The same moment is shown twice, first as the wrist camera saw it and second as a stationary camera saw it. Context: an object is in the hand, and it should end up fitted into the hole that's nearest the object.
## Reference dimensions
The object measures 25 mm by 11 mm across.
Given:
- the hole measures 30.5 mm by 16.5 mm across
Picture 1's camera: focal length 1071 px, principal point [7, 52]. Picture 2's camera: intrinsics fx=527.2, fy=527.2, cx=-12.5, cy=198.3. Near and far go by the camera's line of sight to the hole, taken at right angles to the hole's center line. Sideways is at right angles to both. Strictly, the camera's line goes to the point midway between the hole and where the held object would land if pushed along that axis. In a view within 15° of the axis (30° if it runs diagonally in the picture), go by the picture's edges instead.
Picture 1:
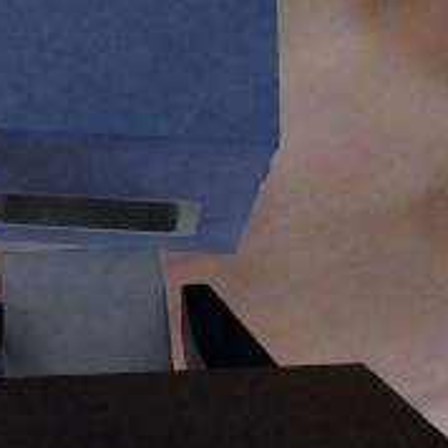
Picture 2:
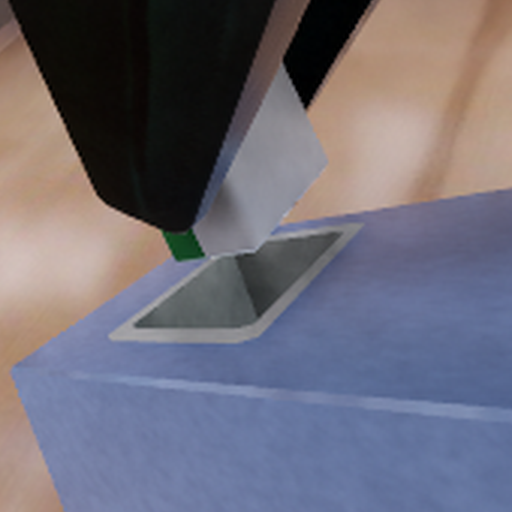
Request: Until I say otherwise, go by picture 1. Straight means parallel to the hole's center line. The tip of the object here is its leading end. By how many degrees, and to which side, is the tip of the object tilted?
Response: 7° to the left

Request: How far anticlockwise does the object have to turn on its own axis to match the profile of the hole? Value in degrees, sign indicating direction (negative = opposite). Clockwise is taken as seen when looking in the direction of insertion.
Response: 0

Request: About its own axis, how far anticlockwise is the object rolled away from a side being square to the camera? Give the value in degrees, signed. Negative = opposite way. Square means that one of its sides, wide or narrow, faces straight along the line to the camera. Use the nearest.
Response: 1

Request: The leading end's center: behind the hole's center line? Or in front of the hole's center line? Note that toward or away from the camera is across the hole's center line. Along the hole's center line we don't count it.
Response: In front

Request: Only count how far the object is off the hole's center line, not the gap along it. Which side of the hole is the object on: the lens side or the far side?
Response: the lens side

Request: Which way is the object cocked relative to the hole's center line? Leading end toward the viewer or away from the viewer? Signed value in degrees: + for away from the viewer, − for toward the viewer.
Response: -1
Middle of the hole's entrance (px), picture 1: [84, 213]
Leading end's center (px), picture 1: [80, 253]
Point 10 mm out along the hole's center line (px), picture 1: [81, 273]
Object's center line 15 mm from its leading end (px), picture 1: [86, 352]
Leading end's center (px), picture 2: [257, 214]
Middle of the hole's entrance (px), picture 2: [240, 277]
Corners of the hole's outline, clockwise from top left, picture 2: [126, 329], [234, 245], [346, 230], [249, 328]
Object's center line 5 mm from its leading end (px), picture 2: [240, 179]
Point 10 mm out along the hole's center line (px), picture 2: [214, 208]
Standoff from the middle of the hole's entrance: 8.1 mm
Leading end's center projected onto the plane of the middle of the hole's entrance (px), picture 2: [279, 274]
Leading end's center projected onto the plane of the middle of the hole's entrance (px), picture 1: [83, 203]
